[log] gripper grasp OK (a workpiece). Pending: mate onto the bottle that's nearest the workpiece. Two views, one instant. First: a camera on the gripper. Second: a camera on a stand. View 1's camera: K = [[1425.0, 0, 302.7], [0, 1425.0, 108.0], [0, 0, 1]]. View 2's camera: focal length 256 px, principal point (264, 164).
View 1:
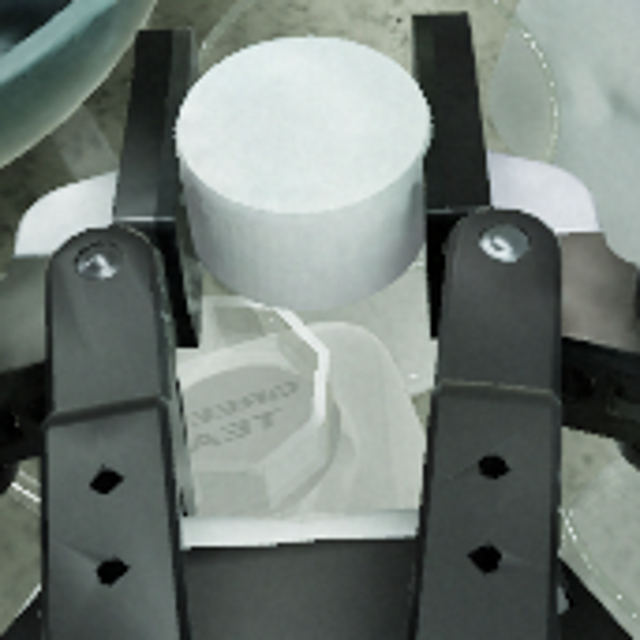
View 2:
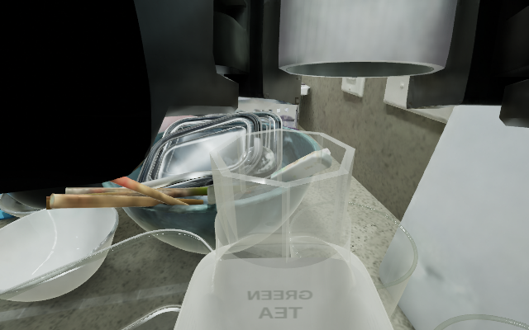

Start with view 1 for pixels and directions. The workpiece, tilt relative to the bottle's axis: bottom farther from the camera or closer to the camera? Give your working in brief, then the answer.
If it were straight, the workpiece would be seen about 30° from end-on
It's seen about 42° from end-on
Its back end leans 42 - 30 = 12° farther from the camera, so its bottom points closer to the camera
Final answer: Closer

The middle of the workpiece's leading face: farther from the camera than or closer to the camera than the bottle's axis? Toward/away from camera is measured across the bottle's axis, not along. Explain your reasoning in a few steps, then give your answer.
View 1: bottom at (309, 214), bottle at (233, 381)
View 2: bottom at (353, 71), bottle at (282, 150)
Let g be the gap along the axis, d the offset away from view 1's camera, and s the offset to the right in view 1
s ≈ 12.5 mm
In view 1 it looks 17.7 mm out along the axis: 0.41 g + 0.91 d - 0.08 s = 17.7
In view 2 it looks 15.7 mm out along the axis: 0.92 g + 0.38 d - 0.05 s = 15.7
Solving: g = 11.4 mm, d = 15.4 mm
Final answer: Farther

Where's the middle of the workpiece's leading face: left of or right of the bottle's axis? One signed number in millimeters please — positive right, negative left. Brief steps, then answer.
Bottom at (309, 214), bottle at (233, 381)
Gap along the axis ≈ 11.2 mm
Pushed straight on, it lands at (313, 257)
Its miss has a component of 97.6 px right
Scale that way ≈ 7.83 px/mm
Offset = 97.6 / 7.83 = 12.5 mm
Final answer: +12.5

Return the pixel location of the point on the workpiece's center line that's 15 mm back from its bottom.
(303, 129)

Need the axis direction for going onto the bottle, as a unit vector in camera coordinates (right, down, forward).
[0.05, 0.56, 0.82]

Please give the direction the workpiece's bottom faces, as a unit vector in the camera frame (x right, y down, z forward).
[0.05, 0.72, 0.69]

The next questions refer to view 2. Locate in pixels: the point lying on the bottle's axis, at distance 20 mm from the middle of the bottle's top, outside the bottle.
(282, 17)

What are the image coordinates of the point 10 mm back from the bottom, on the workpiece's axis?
(360, 15)

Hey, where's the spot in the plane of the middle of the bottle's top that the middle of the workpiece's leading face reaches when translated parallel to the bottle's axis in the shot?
(347, 125)
